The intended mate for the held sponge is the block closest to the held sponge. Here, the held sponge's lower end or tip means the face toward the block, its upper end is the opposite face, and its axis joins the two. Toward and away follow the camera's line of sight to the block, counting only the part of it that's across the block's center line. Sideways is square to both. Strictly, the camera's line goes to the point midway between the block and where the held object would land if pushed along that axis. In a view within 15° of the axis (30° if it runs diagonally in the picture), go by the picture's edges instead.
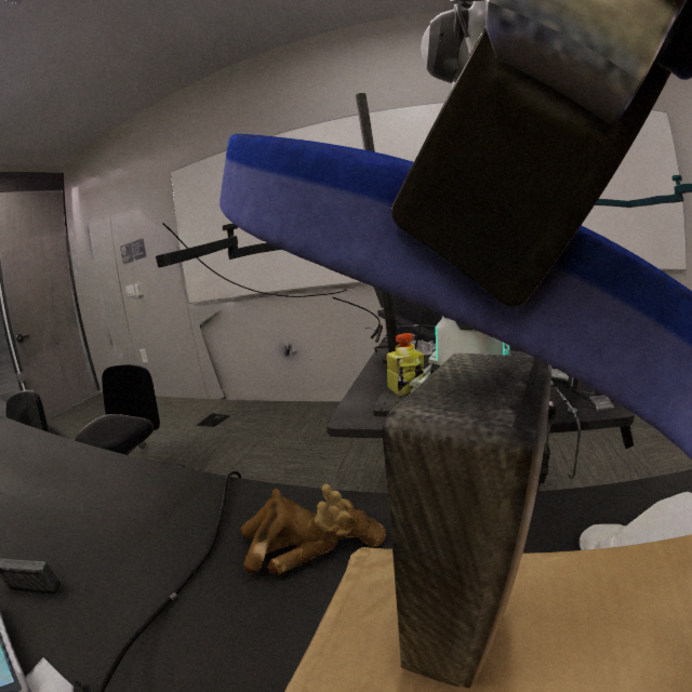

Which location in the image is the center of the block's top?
(483, 380)
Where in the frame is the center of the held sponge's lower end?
(480, 277)
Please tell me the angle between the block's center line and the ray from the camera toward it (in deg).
68°
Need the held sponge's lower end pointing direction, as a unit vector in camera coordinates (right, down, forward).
[-0.22, 0.82, 0.53]
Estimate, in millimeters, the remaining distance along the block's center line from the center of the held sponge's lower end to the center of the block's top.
24.6 mm
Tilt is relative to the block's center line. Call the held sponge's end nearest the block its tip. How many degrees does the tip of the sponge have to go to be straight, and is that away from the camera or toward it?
10°, toward the camera
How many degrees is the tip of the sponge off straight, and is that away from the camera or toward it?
10°, away from the camera
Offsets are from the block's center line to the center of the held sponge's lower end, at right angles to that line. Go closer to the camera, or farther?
Closer.
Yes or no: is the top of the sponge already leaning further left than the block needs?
no
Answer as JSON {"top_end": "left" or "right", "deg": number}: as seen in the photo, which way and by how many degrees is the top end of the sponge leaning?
{"top_end": "right", "deg": 25}
